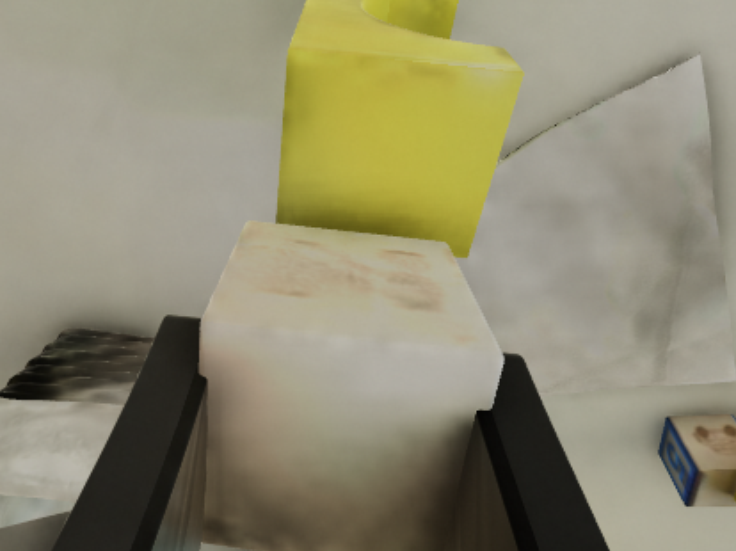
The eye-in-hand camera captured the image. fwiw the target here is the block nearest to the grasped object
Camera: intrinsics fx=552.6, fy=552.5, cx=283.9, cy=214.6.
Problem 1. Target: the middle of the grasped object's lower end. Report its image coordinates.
(334, 318)
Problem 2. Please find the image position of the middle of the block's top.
(385, 163)
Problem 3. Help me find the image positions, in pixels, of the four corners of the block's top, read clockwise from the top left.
(286, 45), (526, 68), (467, 261), (273, 238)
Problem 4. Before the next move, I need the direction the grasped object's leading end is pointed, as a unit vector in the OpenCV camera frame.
[0.09, -0.33, 0.94]
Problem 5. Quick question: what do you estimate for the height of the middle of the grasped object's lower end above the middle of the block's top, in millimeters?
7.7
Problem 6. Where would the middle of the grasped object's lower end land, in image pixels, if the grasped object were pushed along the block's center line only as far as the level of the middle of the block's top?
(336, 285)
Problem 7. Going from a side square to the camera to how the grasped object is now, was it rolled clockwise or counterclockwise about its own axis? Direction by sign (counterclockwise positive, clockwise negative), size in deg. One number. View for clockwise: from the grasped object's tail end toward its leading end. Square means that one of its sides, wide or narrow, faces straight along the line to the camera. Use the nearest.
-6
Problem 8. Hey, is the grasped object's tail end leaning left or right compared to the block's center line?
Right
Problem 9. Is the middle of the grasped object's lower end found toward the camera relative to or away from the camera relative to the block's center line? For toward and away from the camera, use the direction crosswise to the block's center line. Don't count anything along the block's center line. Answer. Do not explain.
Away
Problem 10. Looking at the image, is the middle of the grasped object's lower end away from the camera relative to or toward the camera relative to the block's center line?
Away
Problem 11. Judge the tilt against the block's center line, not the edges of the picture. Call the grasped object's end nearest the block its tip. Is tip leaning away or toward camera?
away
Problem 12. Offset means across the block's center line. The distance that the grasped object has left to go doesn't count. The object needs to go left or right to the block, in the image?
Right
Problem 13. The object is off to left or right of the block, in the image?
Left
